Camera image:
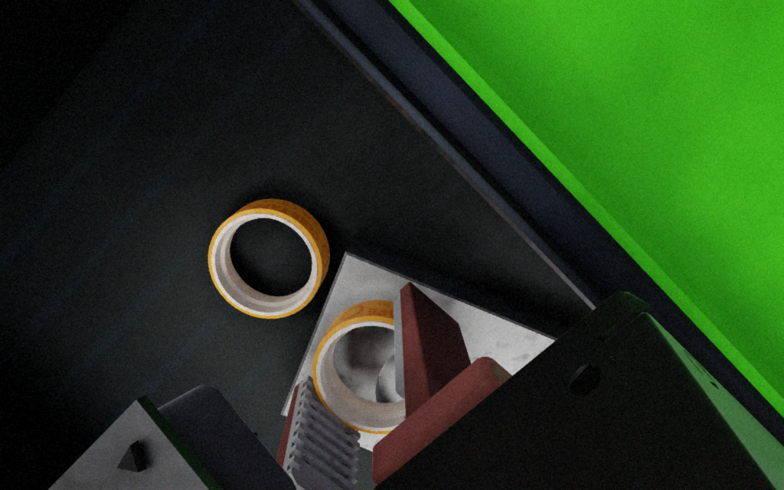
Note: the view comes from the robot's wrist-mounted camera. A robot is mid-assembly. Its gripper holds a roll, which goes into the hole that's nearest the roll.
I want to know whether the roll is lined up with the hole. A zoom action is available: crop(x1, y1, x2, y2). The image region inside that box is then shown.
crop(230, 160, 560, 490)
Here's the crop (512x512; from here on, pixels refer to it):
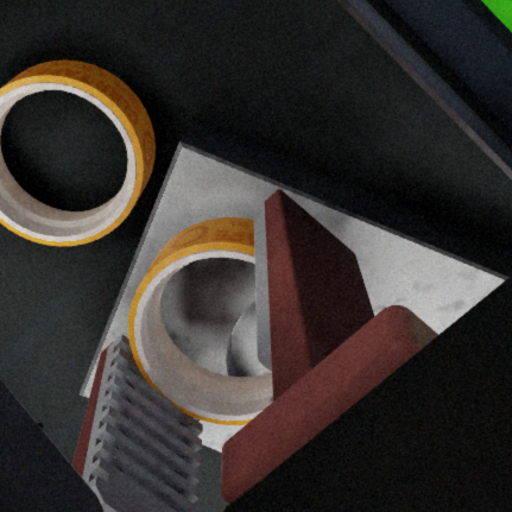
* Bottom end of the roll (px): (237, 304)
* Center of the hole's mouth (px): (318, 365)
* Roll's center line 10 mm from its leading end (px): (228, 328)
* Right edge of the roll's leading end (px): (330, 321)
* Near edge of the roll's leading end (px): (249, 217)
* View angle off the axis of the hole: 30°
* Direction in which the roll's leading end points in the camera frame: [0.13, -0.27, 0.95]
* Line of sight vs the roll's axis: 26°
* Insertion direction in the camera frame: [0.10, -0.30, 0.95]
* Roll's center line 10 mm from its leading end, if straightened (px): (230, 330)
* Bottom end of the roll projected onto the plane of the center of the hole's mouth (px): (240, 289)
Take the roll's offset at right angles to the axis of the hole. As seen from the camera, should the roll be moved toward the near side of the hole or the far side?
far
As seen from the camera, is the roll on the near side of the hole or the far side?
near
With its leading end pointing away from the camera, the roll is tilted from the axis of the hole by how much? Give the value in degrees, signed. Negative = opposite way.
2
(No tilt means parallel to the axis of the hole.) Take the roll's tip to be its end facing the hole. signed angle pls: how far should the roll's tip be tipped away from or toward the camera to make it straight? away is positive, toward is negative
-2°
